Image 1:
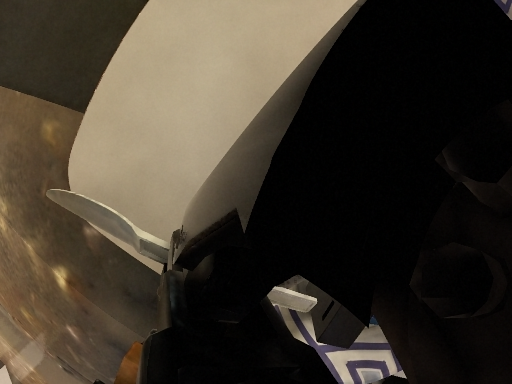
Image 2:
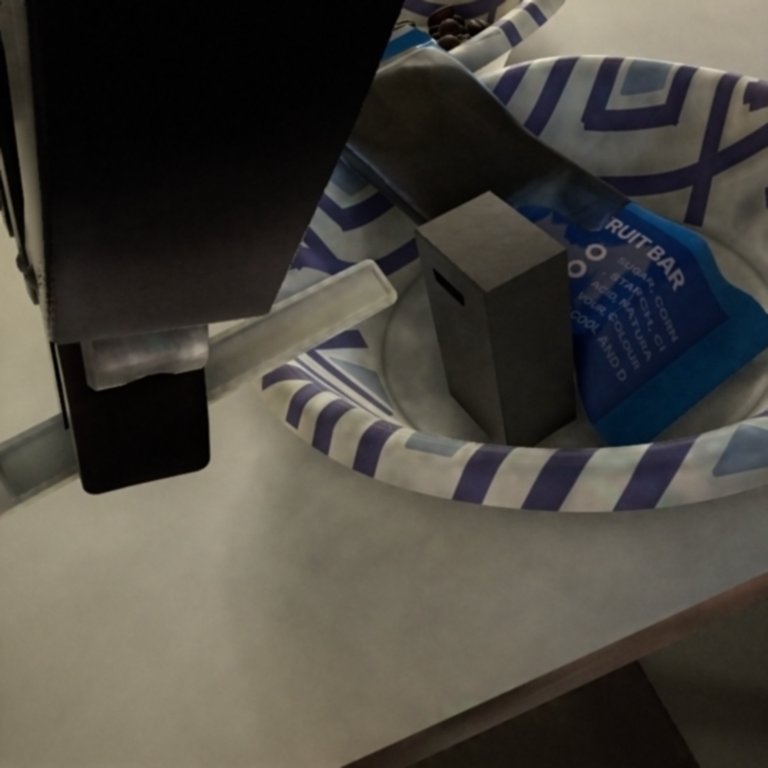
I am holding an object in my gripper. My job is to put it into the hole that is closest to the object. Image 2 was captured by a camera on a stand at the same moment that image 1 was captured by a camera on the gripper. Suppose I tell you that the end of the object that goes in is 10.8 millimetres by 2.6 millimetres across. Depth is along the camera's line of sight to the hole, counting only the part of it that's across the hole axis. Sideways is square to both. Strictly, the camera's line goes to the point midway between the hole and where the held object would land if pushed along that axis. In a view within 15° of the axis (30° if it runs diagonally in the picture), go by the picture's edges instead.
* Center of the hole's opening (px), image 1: (327, 310)
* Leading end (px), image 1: (312, 305)
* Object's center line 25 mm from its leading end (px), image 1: (257, 288)
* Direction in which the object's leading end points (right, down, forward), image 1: [0.93, 0.36, 0.00]
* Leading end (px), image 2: (385, 279)
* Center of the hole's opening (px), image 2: (448, 287)
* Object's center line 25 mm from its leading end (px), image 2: (270, 341)
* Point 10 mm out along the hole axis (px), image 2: (405, 310)
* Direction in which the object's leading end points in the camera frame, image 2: [0.85, -0.48, 0.20]
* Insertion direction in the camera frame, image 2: [0.86, -0.47, 0.20]
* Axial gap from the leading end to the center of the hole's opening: 1.09 cm
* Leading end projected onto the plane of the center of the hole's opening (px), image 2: (433, 253)
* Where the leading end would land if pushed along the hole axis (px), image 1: (334, 312)
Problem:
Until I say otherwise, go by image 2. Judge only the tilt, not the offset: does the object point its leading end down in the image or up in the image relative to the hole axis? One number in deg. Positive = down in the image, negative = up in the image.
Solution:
-0.7
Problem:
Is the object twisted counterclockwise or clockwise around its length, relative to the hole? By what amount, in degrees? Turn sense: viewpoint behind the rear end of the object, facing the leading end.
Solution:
23.1° clockwise
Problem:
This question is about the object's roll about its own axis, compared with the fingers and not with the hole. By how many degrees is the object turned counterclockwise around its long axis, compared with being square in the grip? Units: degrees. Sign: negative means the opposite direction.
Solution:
-26.9
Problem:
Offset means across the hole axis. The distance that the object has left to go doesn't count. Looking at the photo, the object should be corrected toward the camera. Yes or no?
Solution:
No
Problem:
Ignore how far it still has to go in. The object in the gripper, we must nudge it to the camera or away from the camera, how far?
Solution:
Away from the camera, 1.2 mm.
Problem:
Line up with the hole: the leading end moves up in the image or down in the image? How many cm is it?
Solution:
0.71 cm down
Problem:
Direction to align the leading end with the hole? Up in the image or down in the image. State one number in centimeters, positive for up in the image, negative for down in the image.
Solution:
-0.71
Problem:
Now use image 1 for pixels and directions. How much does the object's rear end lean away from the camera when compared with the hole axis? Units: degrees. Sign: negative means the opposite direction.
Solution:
0.7
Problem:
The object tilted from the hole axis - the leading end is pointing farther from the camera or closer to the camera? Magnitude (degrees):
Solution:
0.7° closer
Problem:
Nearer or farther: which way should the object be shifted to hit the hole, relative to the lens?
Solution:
Farther
